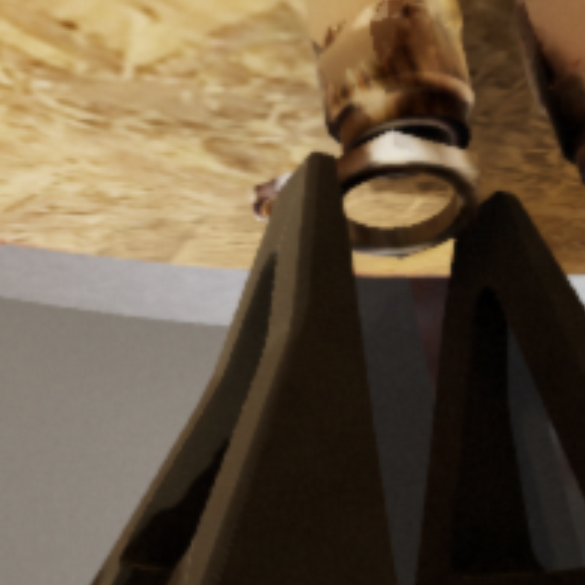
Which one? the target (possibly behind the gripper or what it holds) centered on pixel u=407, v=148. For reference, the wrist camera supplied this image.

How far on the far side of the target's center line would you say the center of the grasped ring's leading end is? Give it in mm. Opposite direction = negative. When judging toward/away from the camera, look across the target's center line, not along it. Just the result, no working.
-1

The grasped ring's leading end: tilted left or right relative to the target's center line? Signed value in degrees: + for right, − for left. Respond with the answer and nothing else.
2

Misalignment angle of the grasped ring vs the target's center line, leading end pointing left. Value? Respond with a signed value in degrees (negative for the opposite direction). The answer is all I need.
-2

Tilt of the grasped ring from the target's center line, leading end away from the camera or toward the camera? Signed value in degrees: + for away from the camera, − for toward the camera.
13

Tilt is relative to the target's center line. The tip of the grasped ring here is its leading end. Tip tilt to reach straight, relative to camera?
13° toward the camera.
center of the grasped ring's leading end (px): [395, 192]
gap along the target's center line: 8 mm
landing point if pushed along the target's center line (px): [387, 150]
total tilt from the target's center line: 13 degrees
